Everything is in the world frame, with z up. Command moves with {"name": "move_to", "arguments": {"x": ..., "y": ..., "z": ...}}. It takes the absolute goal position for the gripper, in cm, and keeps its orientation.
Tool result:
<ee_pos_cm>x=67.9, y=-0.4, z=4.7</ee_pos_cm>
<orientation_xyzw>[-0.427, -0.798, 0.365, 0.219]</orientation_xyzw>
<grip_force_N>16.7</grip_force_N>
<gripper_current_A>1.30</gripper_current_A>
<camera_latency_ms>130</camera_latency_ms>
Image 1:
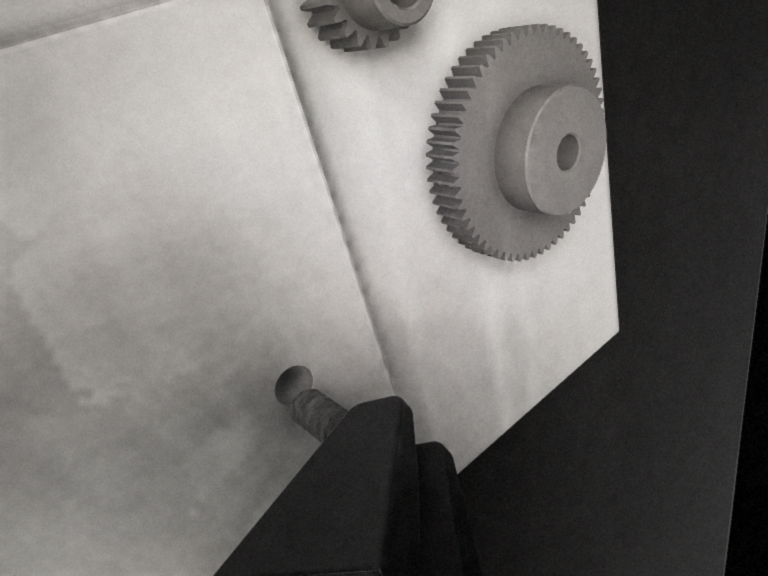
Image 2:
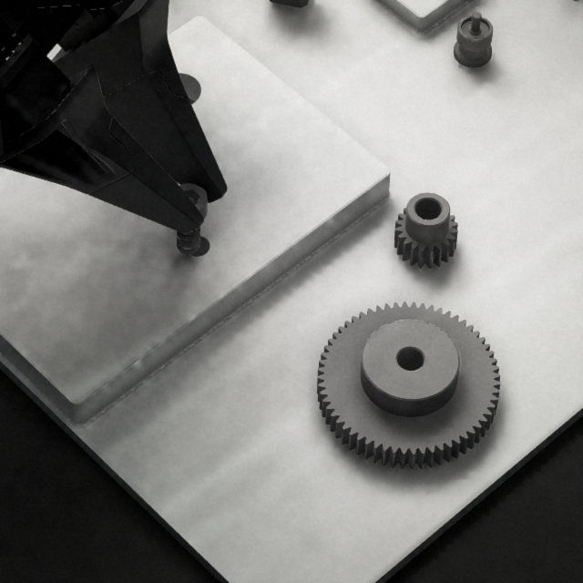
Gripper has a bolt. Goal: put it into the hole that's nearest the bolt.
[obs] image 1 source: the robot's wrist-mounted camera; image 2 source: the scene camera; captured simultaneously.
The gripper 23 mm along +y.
{"name": "move_to", "arguments": {"x": 67.9, "y": 1.9, "z": 4.7}}
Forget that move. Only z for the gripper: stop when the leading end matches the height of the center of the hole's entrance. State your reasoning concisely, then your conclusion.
Now at x=67.9, y=-0.4, z=4.7
Move by x=0.0, y=0.0, z=-0.3
x: 67.9 + 0.0 = 67.9
y: -0.4 + 0.0 = -0.4
z: 4.7 - 0.3 = 4.4
So: {"name": "move_to", "arguments": {"x": 67.9, "y": -0.4, "z": 4.4}}
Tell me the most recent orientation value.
[-0.427, -0.798, 0.365, 0.219]
